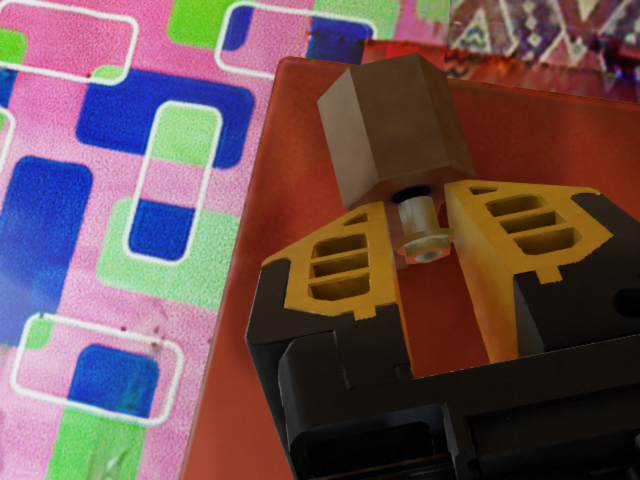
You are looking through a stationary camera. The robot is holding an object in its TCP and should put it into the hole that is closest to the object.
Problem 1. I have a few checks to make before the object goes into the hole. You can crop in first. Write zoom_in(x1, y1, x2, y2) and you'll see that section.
zoom_in(340, 120, 480, 260)
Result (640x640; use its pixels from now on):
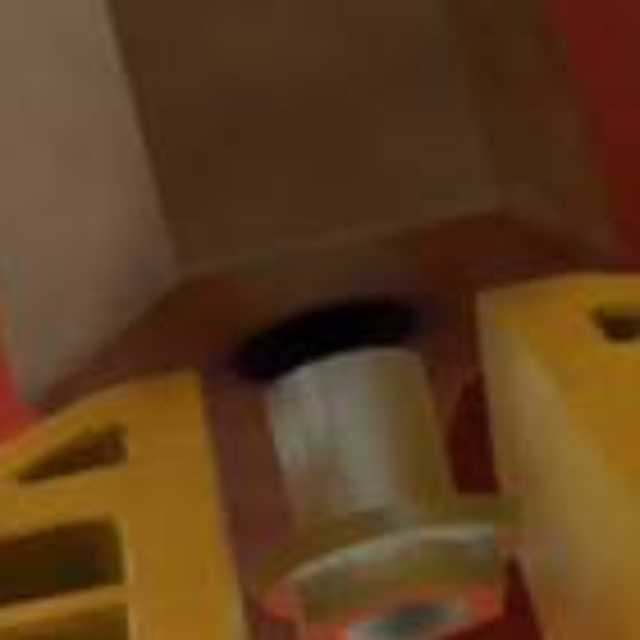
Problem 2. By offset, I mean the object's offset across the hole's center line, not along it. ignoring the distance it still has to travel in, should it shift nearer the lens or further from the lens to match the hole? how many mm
further from the lens, 3 mm
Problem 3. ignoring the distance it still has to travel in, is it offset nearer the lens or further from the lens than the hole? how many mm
nearer the lens, 3 mm
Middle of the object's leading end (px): [342, 379]
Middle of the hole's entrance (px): [324, 342]
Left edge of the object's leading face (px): [264, 399]
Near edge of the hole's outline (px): [315, 310]
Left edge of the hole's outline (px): [228, 369]
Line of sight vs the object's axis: 72°
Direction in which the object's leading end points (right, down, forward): [-0.21, -0.93, 0.30]
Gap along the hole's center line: 3 mm
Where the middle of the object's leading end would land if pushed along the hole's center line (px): [327, 323]
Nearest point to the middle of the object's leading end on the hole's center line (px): [339, 396]
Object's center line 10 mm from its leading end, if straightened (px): [394, 565]
